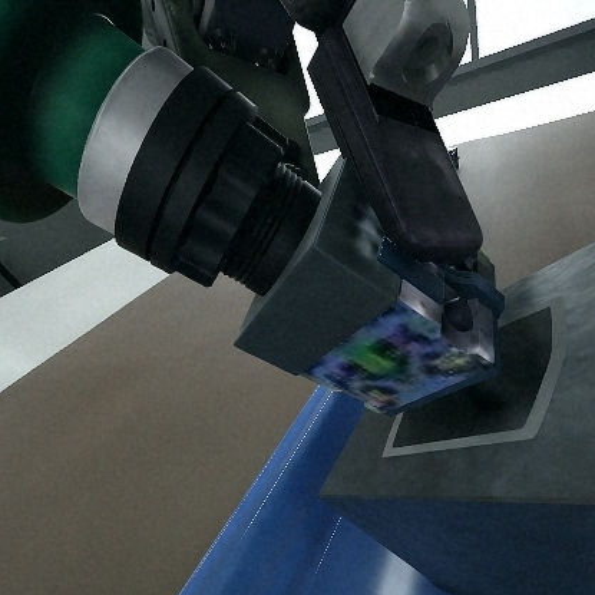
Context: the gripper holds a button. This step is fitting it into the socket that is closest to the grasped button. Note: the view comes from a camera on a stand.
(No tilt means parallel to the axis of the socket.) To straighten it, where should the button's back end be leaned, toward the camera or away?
It should be leaned away from the camera.

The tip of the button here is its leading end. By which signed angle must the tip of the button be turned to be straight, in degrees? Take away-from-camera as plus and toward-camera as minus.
-11.9°

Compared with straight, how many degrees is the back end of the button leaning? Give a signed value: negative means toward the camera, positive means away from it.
-11.9°

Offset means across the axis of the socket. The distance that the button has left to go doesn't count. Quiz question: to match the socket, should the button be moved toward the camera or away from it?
Toward it

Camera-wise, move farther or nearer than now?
Nearer

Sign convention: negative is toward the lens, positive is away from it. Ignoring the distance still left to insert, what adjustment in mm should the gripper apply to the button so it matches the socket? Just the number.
-1.3

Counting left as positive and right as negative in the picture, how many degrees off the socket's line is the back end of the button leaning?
10.5°

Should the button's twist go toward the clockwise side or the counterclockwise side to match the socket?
clockwise

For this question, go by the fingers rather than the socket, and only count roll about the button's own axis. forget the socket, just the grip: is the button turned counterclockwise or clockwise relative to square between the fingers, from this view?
counterclockwise

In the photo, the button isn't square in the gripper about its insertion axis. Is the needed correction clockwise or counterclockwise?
Clockwise

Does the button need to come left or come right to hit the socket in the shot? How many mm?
Left, 1.5 mm
